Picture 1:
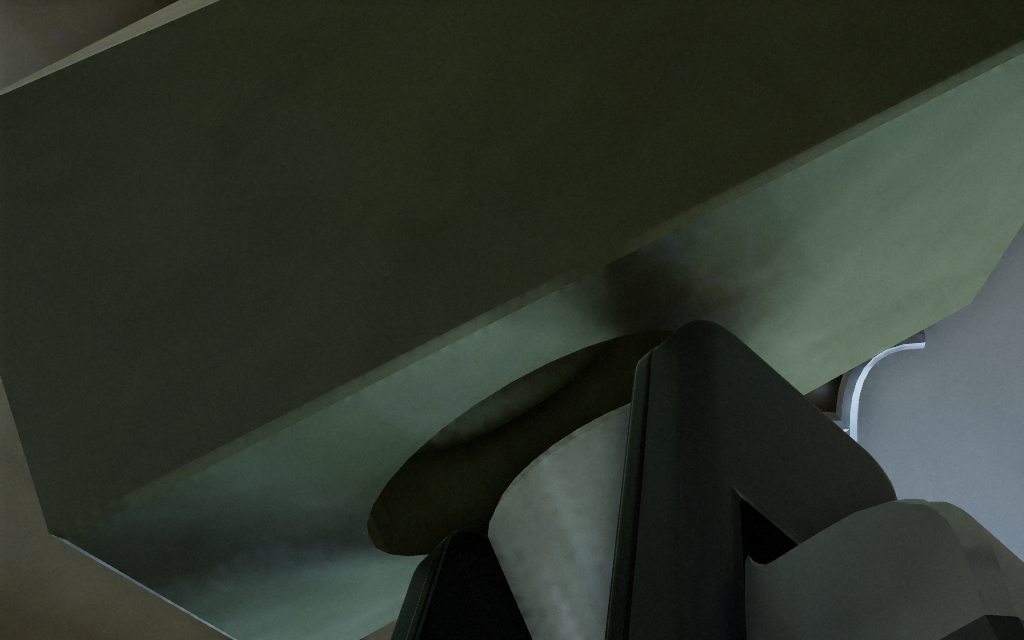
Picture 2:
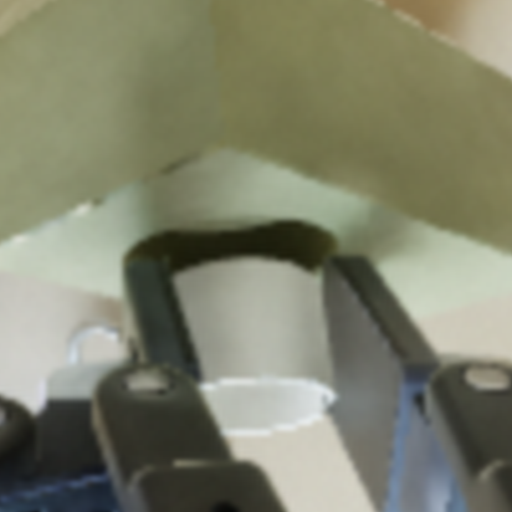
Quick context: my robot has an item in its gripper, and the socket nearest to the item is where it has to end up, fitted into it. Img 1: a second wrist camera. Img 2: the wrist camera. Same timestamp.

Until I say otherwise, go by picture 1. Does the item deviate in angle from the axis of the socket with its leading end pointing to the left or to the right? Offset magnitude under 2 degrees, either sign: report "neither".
Right

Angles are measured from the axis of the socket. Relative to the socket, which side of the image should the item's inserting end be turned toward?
Left

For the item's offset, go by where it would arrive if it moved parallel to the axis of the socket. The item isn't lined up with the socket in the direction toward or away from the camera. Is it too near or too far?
Too far

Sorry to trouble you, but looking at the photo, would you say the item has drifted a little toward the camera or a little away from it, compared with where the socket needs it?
away

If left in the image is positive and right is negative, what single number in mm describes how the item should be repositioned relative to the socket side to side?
+5 mm

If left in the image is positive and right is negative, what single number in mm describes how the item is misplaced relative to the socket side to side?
-5 mm

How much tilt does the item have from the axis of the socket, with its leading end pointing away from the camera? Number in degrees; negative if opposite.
5

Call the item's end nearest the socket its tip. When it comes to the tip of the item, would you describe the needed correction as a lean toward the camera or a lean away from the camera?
Toward
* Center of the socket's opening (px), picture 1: (542, 451)
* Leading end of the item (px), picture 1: (621, 469)
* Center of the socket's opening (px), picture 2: (228, 256)
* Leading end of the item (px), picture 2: (233, 292)
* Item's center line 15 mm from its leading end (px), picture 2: (244, 385)
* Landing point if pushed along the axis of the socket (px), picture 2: (231, 272)
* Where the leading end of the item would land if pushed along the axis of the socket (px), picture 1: (602, 438)

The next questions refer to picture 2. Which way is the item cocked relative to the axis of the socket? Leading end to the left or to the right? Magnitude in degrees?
0 degrees
